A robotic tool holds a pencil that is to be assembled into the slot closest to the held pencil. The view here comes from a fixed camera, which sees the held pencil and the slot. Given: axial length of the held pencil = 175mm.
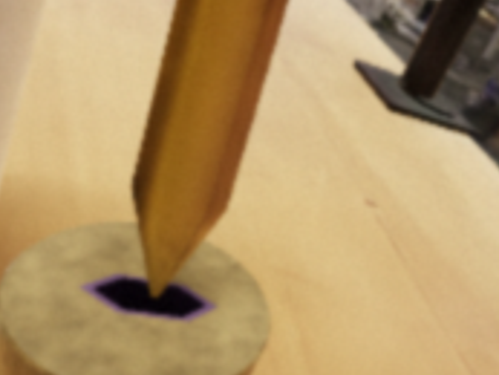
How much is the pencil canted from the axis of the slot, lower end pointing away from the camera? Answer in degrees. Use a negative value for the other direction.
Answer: -18
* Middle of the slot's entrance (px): [152, 297]
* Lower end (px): [154, 296]
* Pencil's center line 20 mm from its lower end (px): [189, 165]
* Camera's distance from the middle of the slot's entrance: 8.3 cm
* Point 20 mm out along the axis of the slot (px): [185, 186]

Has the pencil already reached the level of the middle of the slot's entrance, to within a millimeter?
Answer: Yes
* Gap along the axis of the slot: 0.5 mm
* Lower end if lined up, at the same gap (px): [152, 295]
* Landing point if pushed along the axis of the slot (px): [153, 299]
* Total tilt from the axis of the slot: 19°
